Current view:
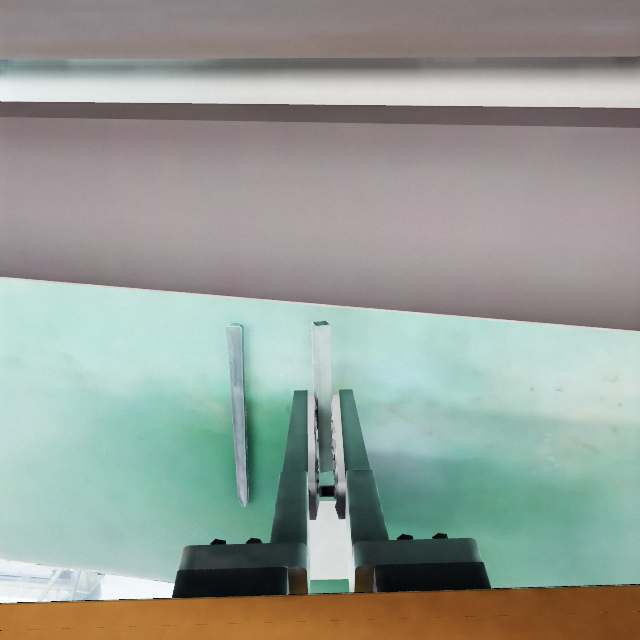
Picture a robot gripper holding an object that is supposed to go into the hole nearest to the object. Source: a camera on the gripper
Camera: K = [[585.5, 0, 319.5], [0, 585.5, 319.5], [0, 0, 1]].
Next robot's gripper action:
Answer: Tilt the object's tail end 2.8° to the far side, pivoting on its leading end. Twist it 17.8° clockwise, as seen from its tail end. Move the object 2 mm right. Then slide it straight in.

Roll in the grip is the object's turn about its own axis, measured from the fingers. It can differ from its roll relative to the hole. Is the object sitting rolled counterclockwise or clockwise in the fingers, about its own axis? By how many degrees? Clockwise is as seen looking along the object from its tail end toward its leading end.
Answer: Unclear from this view: somewhere between 9.0° counterclockwise and 38.0° counterclockwise. I'd look again from closer, or from another side.

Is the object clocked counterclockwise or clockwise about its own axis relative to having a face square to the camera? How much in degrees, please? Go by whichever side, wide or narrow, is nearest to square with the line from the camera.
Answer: Unclear from this view: probably between 7.0° clockwise and 22.0° counterclockwise. A closer look or another angle would help.

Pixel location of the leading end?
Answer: [324, 468]

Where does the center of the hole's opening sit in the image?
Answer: [329, 491]

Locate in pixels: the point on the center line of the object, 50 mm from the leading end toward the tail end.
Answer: [321, 329]

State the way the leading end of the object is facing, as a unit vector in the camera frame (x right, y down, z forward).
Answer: [0.02, 0.95, 0.30]

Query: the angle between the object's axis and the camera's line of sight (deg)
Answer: 58.6°

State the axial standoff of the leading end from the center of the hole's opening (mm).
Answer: 9 mm

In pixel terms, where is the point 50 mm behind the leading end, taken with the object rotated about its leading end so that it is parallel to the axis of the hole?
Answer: [320, 326]

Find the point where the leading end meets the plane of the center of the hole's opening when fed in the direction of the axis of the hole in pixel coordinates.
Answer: [325, 491]
